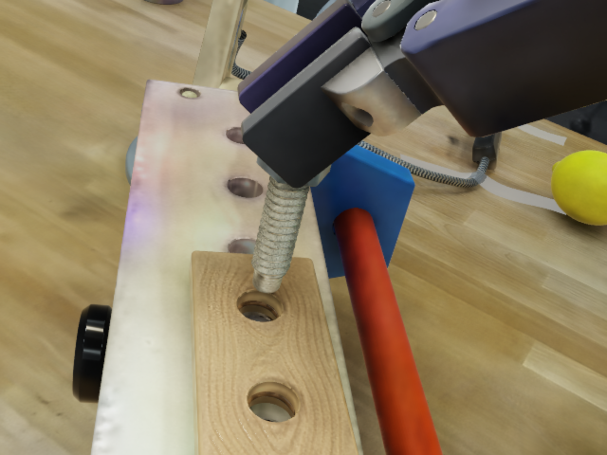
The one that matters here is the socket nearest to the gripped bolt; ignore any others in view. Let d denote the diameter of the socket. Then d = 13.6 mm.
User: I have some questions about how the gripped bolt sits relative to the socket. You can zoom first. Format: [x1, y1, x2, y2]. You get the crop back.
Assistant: [170, 130, 360, 320]
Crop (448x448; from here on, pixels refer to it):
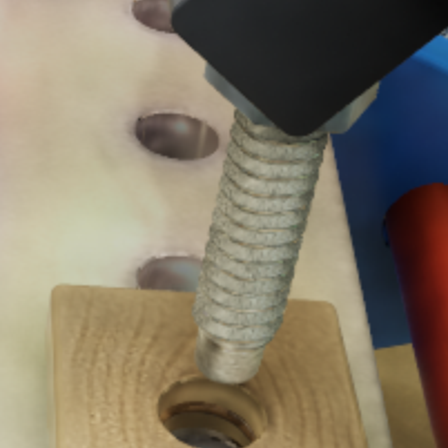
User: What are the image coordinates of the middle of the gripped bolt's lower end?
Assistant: [225, 365]
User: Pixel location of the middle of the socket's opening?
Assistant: [212, 413]
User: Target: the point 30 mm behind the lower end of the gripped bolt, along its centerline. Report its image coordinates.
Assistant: [270, 172]
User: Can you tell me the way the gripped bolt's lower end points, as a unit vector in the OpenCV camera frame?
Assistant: [-0.20, 0.81, 0.55]
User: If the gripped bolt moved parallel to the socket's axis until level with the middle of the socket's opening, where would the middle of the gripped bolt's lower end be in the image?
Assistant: [220, 391]
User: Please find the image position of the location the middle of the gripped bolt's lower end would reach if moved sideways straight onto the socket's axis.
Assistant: [217, 387]
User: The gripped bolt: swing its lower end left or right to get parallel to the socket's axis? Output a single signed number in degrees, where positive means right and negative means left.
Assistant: 1
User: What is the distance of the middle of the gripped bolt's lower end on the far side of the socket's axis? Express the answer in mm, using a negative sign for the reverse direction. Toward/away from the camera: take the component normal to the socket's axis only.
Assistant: 4.5
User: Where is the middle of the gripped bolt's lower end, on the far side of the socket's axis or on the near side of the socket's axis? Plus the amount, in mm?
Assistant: Far side, 4.5 mm
